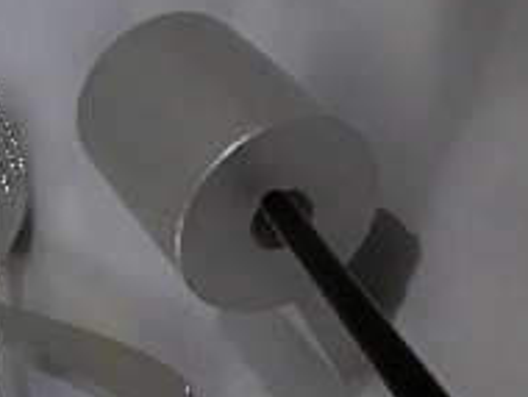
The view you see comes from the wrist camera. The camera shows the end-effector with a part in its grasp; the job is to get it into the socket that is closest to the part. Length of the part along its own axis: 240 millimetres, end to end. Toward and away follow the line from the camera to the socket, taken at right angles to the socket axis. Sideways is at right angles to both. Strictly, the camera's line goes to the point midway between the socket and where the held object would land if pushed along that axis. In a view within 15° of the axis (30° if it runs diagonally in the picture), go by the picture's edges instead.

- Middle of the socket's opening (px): [282, 219]
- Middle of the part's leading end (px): [272, 200]

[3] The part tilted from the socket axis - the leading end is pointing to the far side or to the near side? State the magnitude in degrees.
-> 7° to the far side
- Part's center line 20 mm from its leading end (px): [328, 273]
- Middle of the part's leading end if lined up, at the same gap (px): [291, 229]
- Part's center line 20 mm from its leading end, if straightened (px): [347, 275]
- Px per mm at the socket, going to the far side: 4.6
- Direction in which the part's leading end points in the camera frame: [-0.19, -0.43, 0.88]

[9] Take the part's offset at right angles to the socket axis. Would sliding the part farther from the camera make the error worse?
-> No
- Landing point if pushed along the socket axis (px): [263, 191]

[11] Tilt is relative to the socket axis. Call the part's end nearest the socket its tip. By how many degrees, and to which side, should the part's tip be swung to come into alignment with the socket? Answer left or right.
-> 5 degrees, left

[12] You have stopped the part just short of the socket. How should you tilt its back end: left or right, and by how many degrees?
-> Right, 5°
